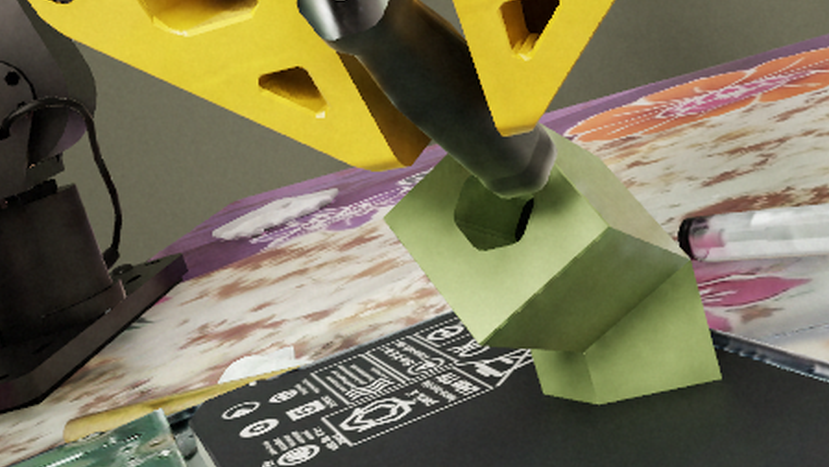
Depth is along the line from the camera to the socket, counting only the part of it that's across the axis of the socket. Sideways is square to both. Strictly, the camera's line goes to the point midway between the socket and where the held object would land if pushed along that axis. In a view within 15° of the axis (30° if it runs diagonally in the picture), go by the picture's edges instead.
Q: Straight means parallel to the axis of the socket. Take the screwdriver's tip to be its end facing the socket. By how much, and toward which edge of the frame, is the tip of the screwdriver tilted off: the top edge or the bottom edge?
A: 8° toward the bottom edge

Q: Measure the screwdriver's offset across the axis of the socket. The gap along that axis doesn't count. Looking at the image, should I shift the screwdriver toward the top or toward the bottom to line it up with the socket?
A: Shift it toward the bottom of the image.

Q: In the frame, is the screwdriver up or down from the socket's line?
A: It's up from the line in the frame.

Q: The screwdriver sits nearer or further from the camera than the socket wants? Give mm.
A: Nearer, 5 mm.

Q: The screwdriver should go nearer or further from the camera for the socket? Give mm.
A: Further, 5 mm.

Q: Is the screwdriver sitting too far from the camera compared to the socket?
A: No
